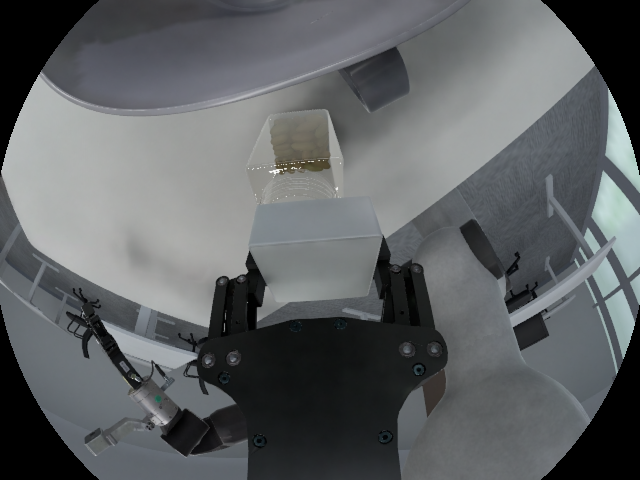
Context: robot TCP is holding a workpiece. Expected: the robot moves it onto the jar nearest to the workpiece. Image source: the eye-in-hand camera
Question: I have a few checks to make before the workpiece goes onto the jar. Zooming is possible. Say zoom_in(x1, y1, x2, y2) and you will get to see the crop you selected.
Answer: zoom_in(160, 100, 390, 330)
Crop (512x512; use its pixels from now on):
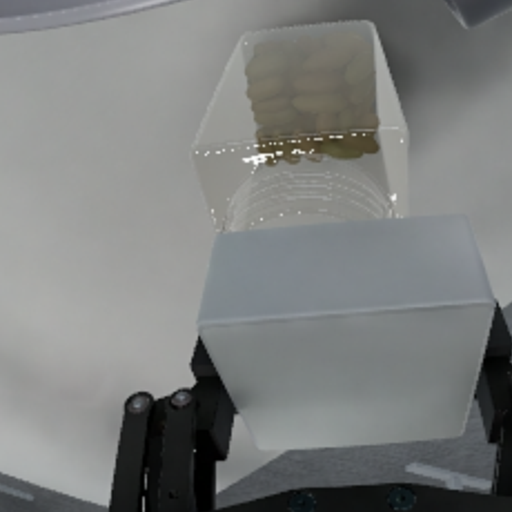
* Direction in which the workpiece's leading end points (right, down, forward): [-0.05, -0.76, 0.65]
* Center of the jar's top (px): (307, 281)
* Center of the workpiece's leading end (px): (349, 307)
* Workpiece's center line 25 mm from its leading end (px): (353, 390)
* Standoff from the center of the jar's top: 3 mm

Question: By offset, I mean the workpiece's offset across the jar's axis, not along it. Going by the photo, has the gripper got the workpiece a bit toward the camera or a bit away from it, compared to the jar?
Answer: A bit away from the camera, 7 mm.

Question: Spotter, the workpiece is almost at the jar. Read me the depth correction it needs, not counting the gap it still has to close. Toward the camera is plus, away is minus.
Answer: +7 mm

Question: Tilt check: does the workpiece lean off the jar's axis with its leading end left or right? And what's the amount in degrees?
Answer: 0 degrees

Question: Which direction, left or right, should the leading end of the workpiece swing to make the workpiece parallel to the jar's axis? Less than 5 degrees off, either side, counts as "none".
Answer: none
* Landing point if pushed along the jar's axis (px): (348, 297)
